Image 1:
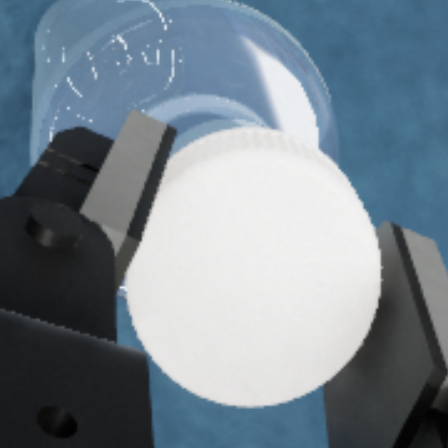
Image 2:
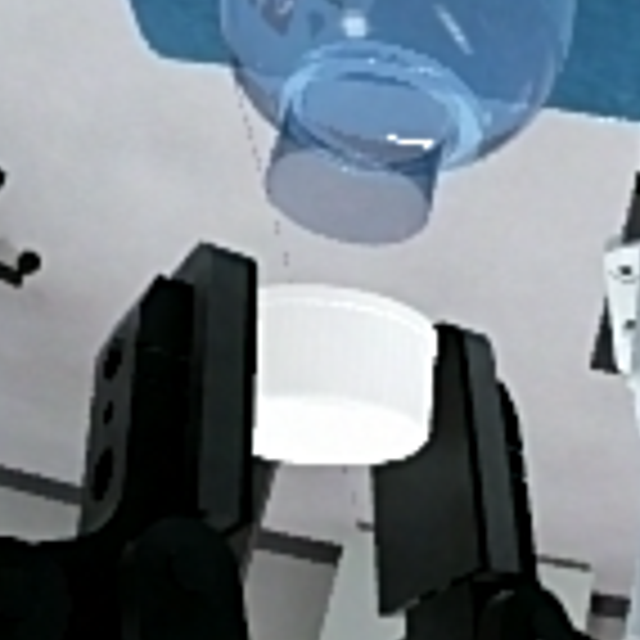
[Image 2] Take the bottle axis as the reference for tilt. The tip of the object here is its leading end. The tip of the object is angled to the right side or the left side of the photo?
It is angled to the left side.
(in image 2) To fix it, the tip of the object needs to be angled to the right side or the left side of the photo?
It needs to be angled to the right side.
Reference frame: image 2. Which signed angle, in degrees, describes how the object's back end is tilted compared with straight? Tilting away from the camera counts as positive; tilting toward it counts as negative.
+2.8°
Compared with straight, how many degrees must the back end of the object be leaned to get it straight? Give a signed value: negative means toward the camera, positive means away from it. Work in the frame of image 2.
-2.8°
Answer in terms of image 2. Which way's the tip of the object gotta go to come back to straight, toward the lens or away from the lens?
Away
